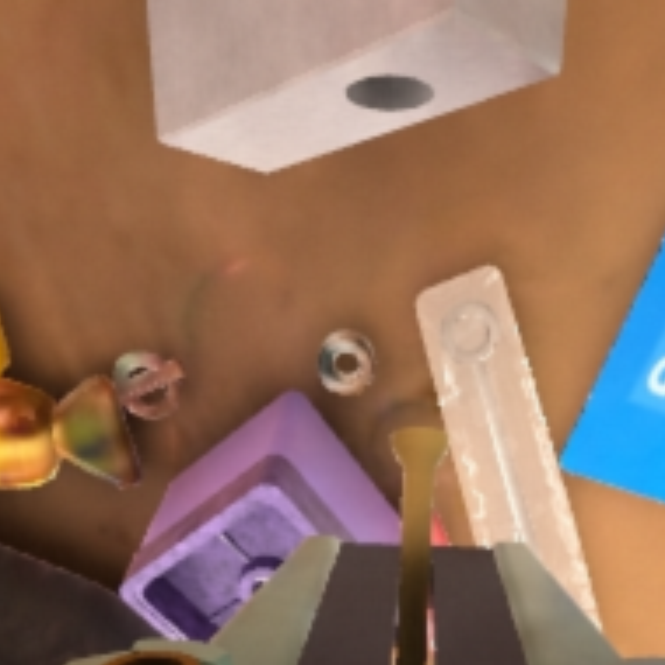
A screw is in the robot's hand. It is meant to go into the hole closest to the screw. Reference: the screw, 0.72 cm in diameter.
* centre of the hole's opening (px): (389, 93)
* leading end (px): (420, 436)
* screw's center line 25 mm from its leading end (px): (412, 639)
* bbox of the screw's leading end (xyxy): [391, 427, 449, 444]
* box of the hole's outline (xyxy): [345, 75, 434, 110]
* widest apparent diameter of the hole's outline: 89 px
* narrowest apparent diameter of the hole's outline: 35 px
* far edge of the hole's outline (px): (390, 110)
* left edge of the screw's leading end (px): (391, 435)
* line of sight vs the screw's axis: 74.2°
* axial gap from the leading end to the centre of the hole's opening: 35.1 mm
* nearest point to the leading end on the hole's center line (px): (385, 435)
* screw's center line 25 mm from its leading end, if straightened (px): (414, 635)
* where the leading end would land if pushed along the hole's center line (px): (430, 82)
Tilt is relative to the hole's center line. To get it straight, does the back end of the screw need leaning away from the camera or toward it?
Away from the camera
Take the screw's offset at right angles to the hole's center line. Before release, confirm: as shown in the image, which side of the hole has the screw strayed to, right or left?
Right
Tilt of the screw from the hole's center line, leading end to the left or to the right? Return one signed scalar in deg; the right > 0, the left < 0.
1.1
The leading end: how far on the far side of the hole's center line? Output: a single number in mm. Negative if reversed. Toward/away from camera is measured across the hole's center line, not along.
-3.1
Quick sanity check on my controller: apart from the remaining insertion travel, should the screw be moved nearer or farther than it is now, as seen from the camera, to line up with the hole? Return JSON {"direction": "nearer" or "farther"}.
{"direction": "farther"}
